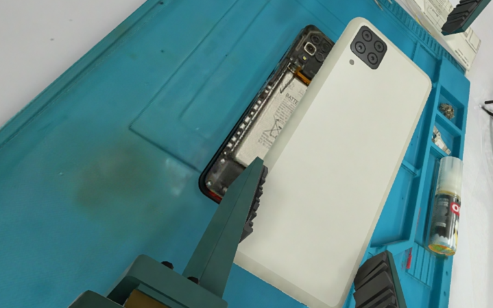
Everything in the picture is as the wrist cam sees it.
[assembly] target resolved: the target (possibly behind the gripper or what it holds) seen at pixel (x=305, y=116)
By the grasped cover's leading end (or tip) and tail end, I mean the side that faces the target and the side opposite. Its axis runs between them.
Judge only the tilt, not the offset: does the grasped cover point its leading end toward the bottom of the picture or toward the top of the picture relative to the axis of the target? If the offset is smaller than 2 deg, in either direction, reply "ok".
Up
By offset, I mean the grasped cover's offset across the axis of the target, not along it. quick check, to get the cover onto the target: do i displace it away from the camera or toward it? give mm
away from the camera, 13.5 mm
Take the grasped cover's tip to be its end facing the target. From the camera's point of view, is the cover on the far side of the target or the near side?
The near side
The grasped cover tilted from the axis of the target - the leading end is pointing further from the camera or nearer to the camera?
Further
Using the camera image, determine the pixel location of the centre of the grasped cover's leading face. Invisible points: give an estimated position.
[343, 146]
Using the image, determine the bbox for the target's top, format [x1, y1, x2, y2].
[197, 19, 371, 251]
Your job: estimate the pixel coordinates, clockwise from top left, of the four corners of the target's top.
[310, 19], [371, 75], [298, 251], [197, 184]
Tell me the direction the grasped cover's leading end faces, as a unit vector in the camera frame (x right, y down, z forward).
[-0.45, 0.23, 0.86]
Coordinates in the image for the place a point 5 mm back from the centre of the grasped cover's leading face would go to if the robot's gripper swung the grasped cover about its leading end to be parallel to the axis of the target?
[348, 144]
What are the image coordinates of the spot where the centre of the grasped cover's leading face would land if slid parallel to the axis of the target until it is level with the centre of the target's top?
[309, 159]
